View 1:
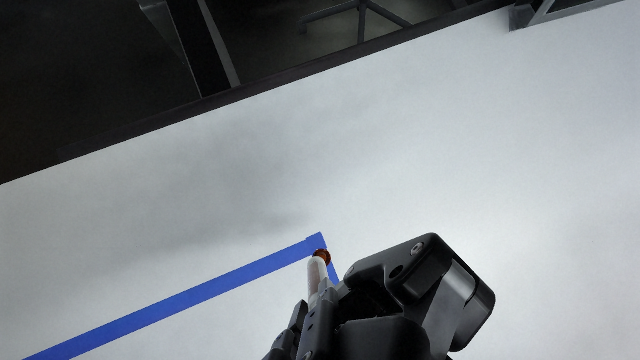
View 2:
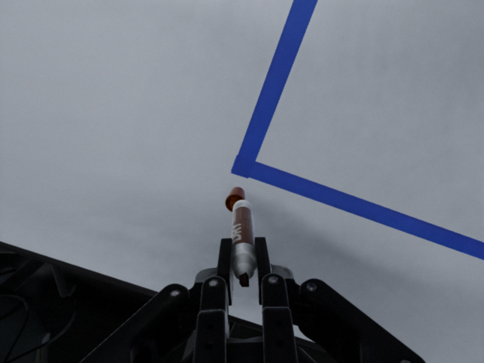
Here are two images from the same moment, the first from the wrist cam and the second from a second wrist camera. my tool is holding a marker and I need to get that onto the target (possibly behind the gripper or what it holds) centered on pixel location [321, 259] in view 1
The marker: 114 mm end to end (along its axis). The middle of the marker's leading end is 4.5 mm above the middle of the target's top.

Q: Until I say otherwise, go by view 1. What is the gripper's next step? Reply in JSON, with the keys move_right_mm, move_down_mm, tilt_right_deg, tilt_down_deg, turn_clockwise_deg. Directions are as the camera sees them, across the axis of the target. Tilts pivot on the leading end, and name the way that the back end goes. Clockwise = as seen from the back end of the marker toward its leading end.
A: {"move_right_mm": 5.8, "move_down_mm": -5.1, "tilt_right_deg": 0, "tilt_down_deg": -8, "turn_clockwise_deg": 0}
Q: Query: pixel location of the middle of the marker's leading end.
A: [316, 265]
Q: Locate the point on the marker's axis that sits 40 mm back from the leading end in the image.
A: [318, 280]
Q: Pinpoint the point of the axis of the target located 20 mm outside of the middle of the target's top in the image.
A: [323, 262]
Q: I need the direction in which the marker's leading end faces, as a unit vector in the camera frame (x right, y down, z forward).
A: [-0.06, 0.02, 1.00]
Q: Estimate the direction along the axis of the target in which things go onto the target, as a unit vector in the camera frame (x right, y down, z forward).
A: [-0.05, 0.16, 0.99]
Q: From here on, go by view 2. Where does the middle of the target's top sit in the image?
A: [234, 206]
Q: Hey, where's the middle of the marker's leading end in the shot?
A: [242, 208]
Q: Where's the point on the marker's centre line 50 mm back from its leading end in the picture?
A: [243, 233]
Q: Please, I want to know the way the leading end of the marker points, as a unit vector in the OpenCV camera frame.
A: [0.00, -0.28, 0.96]
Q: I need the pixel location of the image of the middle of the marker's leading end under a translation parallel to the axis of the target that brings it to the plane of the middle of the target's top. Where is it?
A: [243, 206]
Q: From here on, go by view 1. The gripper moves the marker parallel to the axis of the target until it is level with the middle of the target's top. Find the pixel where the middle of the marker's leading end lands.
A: [316, 264]
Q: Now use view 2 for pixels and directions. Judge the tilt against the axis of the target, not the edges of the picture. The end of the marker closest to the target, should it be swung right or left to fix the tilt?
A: It should be swung right.
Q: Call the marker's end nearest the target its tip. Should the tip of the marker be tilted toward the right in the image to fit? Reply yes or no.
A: yes
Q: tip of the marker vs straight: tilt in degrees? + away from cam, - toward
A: +7°
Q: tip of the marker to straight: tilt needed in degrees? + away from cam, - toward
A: -7°
